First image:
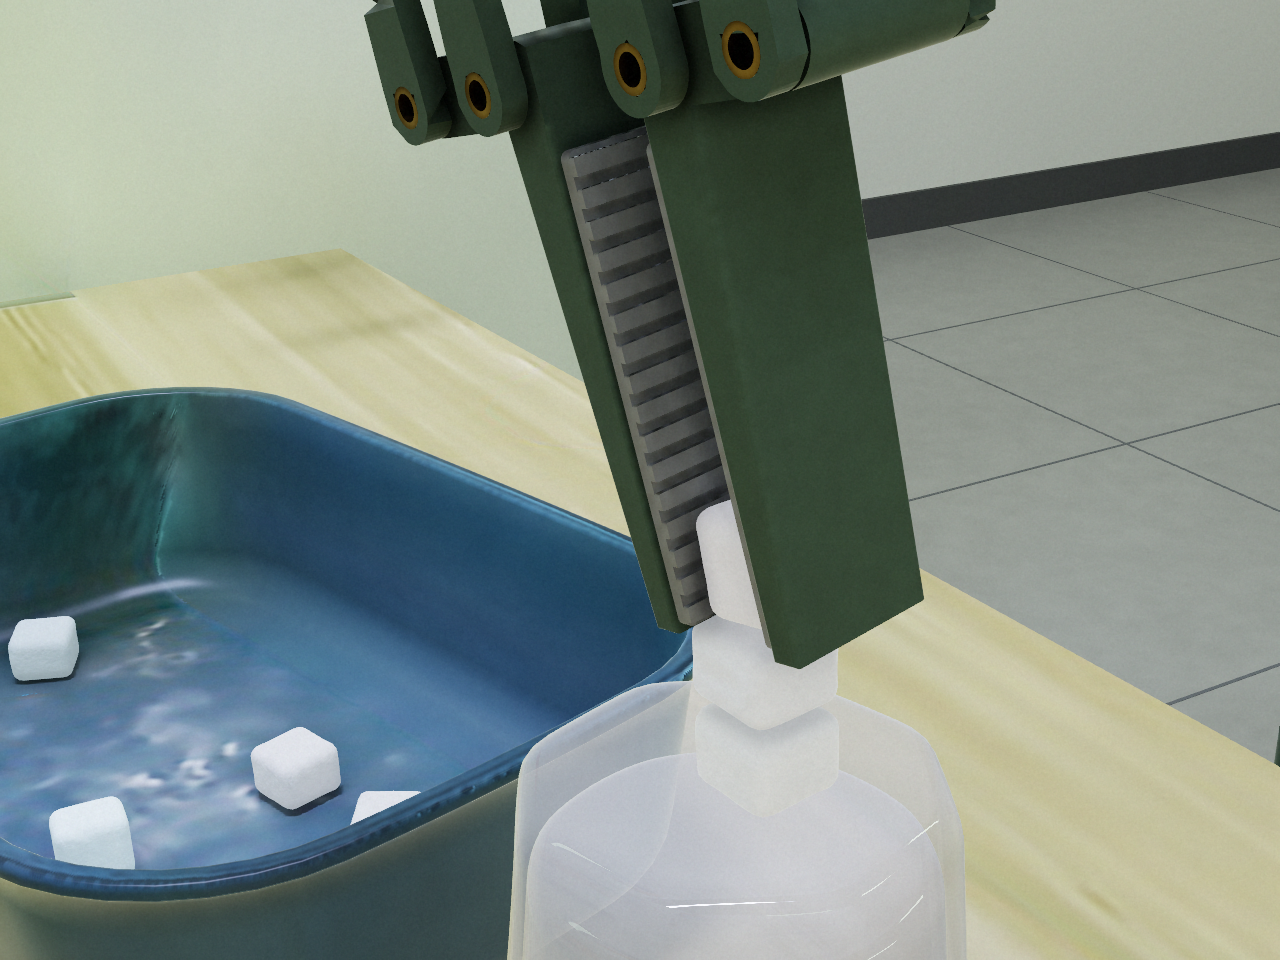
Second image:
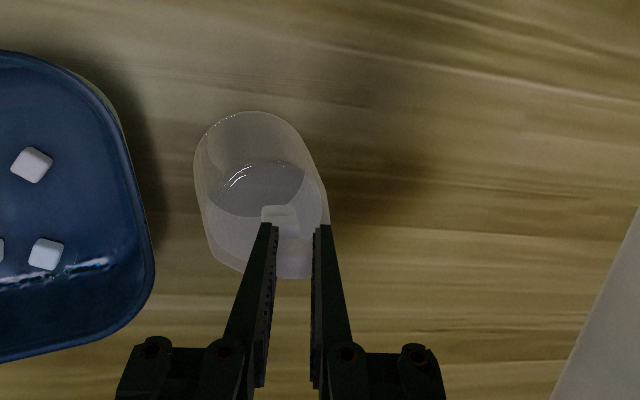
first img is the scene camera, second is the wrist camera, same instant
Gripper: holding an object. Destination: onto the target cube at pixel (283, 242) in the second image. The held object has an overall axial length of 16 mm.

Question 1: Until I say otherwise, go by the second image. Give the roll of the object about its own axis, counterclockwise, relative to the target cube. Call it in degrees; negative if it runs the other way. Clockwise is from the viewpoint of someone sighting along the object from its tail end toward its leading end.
0
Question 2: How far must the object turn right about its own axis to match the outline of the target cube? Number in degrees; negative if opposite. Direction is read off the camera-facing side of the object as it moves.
0
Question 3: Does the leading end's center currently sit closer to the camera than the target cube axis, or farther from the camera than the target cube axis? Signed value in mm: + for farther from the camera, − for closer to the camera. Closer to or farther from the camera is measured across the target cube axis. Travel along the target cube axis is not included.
3.6
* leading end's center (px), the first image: [776, 616]
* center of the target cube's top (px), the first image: [765, 620]
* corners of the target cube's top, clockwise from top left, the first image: [690, 616], [771, 586], [840, 624], [757, 656]
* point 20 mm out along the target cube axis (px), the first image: [766, 490]
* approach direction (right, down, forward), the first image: [0.02, 0.92, 0.39]
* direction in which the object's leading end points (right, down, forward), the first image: [0.18, 0.95, 0.24]
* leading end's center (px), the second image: [295, 249]
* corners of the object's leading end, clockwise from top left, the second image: [278, 236], [313, 237], [311, 261], [278, 260]
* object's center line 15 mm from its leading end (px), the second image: [294, 267]
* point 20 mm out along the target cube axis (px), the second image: [290, 264]
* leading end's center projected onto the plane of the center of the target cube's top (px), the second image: [294, 245]
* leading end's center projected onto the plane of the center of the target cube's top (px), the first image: [776, 638]
